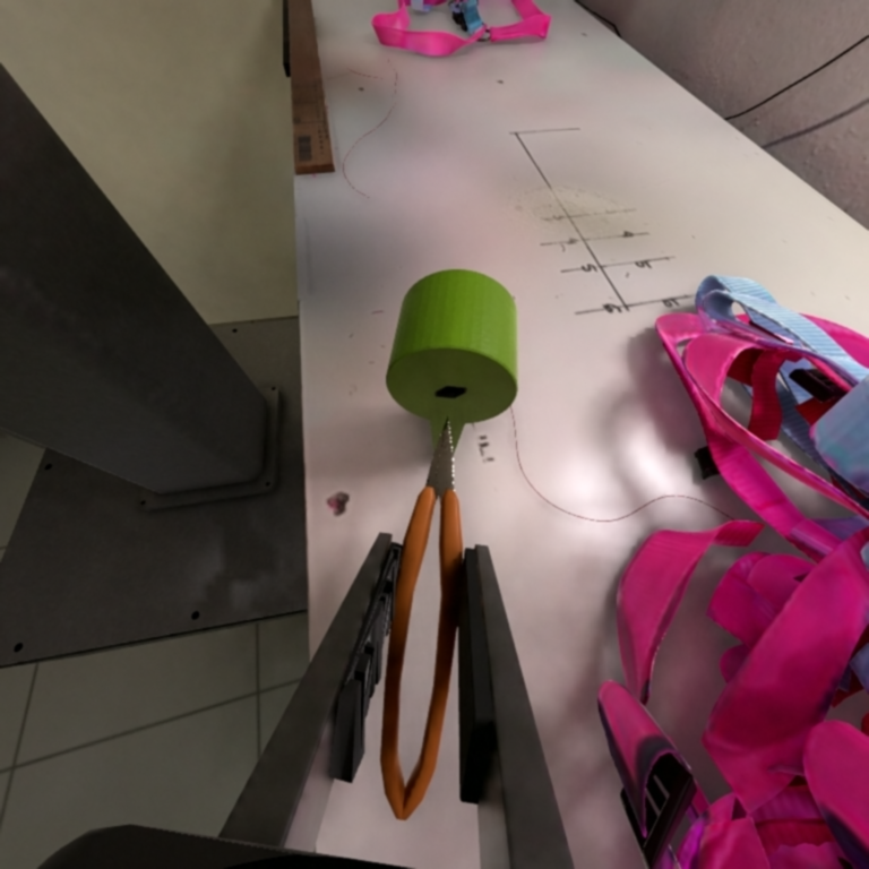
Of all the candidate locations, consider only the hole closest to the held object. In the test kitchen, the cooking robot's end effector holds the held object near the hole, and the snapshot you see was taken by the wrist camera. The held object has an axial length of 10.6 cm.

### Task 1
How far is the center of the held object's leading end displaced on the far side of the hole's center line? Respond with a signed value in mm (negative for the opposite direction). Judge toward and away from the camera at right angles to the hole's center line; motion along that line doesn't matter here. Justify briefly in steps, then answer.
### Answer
Leading end at (447, 416), hole at (450, 392)
Gap along the axis ≈ 4.8 mm
Pushed straight in, it lands at (448, 405)
Its miss has a component of 12.7 px further from the camera
Scale that way ≈ 1.57 px/mm
Offset = 12.7 / 1.57 = 8.1 mm
Answer: 8.1
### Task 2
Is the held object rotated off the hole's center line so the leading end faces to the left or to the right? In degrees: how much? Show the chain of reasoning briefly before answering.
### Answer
Leading end at (447, 416)
50 mm back along its center line: (430, 565)
If it were straight, that would be at (431, 565)
The difference has a component of 0.9 px to the left
At about 3.38 px/mm, that's 0.9 / 3.38 = 0.3 mm
Its back end leans asin(0.3 / 50) = 0° that way
Answer: 0 degrees
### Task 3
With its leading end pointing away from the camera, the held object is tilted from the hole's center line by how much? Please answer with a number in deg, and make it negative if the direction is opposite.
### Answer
-6
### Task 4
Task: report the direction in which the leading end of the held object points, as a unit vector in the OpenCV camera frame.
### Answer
[0.12, -0.93, 0.35]
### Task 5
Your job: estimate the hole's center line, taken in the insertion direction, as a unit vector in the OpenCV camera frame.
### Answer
[0.11, -0.88, 0.45]
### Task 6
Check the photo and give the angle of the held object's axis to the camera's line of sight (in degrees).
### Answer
66
